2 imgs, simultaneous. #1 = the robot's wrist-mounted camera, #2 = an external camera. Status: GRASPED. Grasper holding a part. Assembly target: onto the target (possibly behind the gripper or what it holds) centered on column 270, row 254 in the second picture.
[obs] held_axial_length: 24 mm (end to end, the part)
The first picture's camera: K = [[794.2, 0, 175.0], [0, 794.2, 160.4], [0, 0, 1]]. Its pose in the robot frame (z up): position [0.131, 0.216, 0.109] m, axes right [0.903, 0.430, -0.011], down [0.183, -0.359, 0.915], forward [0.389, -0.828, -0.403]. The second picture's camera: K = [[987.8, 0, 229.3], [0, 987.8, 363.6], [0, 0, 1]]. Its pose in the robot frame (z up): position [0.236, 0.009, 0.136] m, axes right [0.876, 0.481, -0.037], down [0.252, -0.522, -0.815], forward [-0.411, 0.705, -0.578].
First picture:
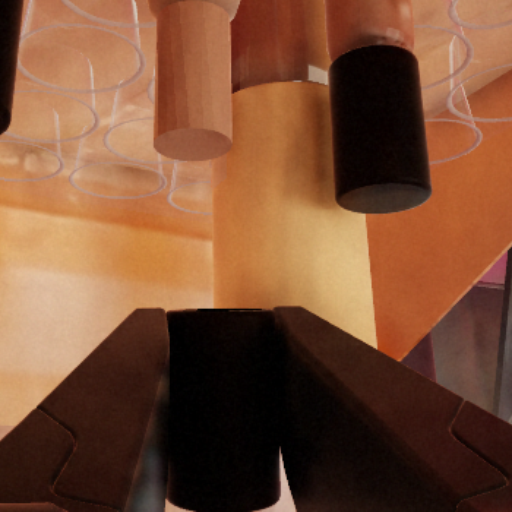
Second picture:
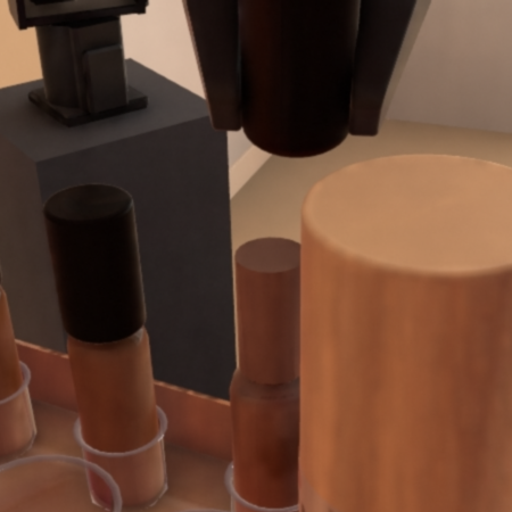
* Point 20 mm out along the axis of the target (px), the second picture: (269, 128)
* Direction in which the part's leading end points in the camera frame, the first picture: [-0.01, -0.99, 0.16]
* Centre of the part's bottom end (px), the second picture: (296, 125)
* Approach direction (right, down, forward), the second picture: [0.04, 0.82, 0.58]
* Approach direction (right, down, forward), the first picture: [0.01, -0.92, 0.40]
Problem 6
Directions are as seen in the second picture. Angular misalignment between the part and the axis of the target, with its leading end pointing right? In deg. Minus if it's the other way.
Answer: -1
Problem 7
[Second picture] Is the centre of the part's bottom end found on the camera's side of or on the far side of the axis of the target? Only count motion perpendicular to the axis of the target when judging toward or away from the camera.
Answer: Camera's side
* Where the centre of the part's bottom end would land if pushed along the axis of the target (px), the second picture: (295, 268)
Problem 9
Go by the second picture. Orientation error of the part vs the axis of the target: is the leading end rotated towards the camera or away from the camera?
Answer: Away
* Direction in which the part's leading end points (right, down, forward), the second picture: [0.03, 0.64, 0.77]
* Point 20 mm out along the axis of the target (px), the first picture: (192, 286)
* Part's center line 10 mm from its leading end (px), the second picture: (298, 60)
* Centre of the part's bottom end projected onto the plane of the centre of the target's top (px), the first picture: (218, 157)
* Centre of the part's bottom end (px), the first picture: (220, 309)
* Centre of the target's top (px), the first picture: (192, 145)
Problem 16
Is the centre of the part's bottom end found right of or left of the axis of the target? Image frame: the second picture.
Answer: Right
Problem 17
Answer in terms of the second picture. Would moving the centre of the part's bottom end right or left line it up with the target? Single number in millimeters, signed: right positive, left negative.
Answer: -3.7
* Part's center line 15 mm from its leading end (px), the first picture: (222, 427)
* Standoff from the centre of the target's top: 22.0 mm
